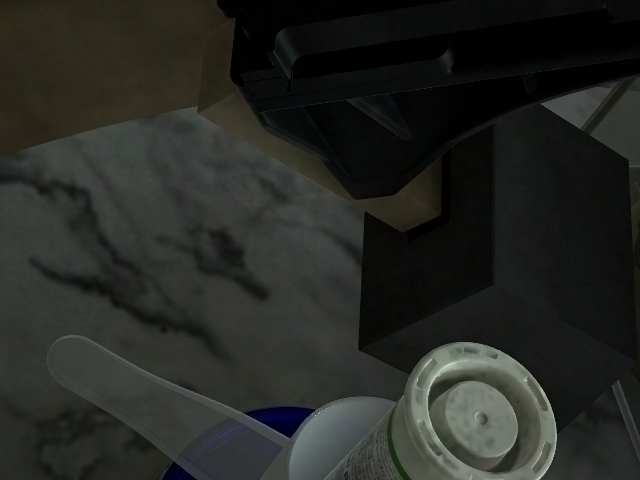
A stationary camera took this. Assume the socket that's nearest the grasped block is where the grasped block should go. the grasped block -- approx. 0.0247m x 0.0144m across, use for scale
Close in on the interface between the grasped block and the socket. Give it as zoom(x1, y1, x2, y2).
zoom(160, 0, 520, 360)
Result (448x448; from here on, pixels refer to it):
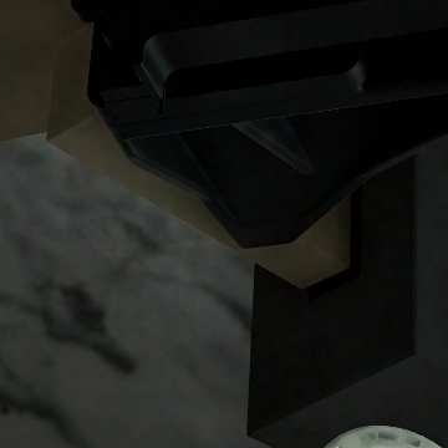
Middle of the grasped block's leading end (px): [327, 231]
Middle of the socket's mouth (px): [335, 238]
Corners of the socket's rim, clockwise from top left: [311, 203], [362, 174], [360, 275], [308, 302]
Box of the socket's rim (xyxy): [308, 174, 362, 302]
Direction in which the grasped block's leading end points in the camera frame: [0.71, 0.40, 0.58]
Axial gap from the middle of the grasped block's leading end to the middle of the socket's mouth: 1.5 mm
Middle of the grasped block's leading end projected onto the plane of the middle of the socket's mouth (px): [332, 234]
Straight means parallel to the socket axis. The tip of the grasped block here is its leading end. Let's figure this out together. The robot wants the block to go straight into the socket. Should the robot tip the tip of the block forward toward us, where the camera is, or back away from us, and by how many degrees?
Forward toward us, 2 degrees.
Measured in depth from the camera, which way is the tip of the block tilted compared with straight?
Away from the camera
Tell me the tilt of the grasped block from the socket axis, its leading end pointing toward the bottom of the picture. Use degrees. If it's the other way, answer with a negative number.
1
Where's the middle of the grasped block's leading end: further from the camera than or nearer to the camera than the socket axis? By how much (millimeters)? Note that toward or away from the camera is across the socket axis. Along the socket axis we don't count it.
Further, 1.7 mm
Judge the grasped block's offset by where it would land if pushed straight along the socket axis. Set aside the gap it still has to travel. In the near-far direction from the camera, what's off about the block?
It's too far from the camera.
